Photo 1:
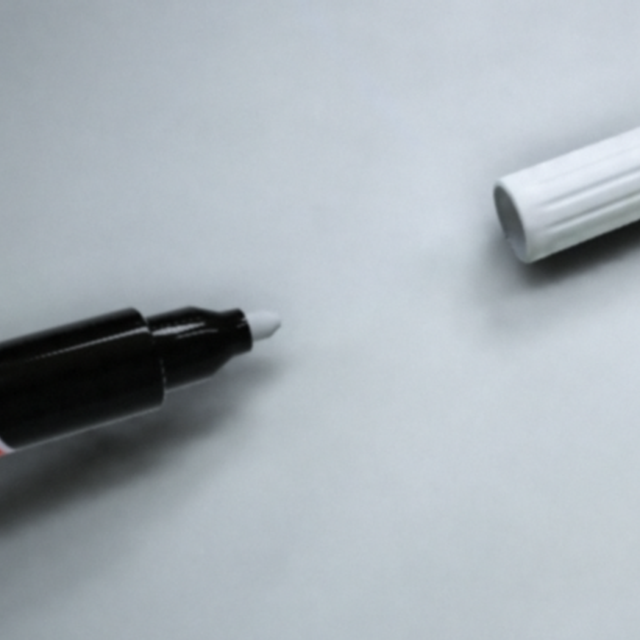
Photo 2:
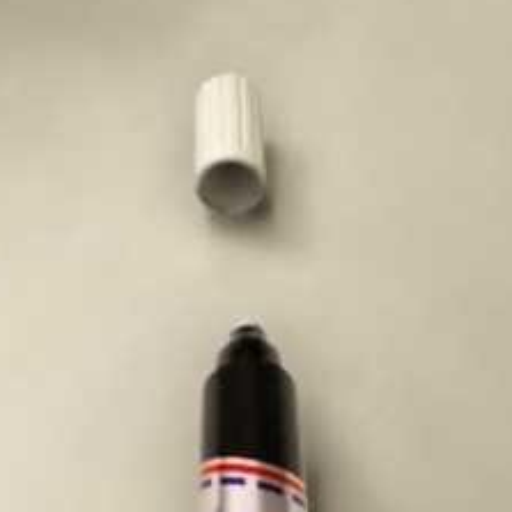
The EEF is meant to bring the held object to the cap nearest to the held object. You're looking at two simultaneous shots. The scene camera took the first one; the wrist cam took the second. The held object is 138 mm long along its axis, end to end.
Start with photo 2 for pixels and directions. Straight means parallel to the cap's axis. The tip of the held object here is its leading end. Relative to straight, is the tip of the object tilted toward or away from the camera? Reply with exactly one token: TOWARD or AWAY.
AWAY

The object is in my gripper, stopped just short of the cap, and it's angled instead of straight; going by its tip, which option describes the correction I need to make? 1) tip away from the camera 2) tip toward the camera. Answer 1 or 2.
2

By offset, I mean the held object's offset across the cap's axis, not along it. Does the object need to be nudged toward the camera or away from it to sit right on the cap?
Away from it

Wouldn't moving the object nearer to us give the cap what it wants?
No

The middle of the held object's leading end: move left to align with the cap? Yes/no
yes

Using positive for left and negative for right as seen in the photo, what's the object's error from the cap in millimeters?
-2.4 mm
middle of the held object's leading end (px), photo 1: (281, 319)
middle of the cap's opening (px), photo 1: (510, 222)
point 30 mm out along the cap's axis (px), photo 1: (326, 292)
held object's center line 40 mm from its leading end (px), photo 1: (17, 393)
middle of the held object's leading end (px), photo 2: (247, 322)
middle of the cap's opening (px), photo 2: (230, 187)
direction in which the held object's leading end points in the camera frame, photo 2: [-0.01, -0.65, 0.76]
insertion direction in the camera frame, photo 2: [-0.02, -0.78, 0.62]
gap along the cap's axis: 3.82 cm
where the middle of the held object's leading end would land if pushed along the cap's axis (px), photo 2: (242, 178)
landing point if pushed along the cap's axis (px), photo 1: (518, 228)
